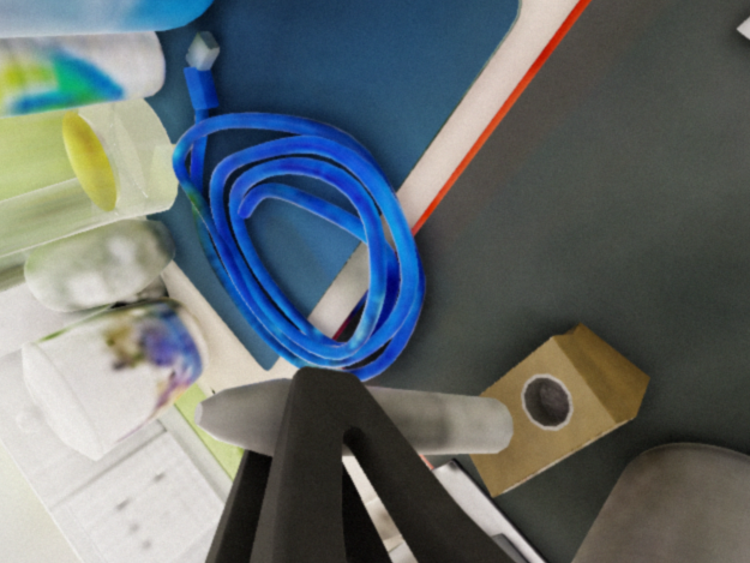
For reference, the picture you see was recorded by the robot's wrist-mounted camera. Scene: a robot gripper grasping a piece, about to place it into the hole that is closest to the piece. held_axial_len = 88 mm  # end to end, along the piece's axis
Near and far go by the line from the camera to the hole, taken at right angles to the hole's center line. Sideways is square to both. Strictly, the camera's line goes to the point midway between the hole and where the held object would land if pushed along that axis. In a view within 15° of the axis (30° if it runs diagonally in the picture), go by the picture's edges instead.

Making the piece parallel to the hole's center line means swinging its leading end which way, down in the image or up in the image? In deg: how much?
Up, 10°

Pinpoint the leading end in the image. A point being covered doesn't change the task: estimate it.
(494, 425)

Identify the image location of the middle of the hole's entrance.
(545, 401)

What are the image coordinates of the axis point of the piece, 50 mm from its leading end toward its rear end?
(362, 419)

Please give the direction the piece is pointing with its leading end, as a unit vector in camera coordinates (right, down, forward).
[0.77, 0.21, 0.60]

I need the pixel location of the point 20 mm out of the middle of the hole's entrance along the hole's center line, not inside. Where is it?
(511, 410)

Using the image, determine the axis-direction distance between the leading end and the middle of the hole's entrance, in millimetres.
29.2 mm

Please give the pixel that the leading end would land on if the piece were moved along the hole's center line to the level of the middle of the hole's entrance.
(546, 410)
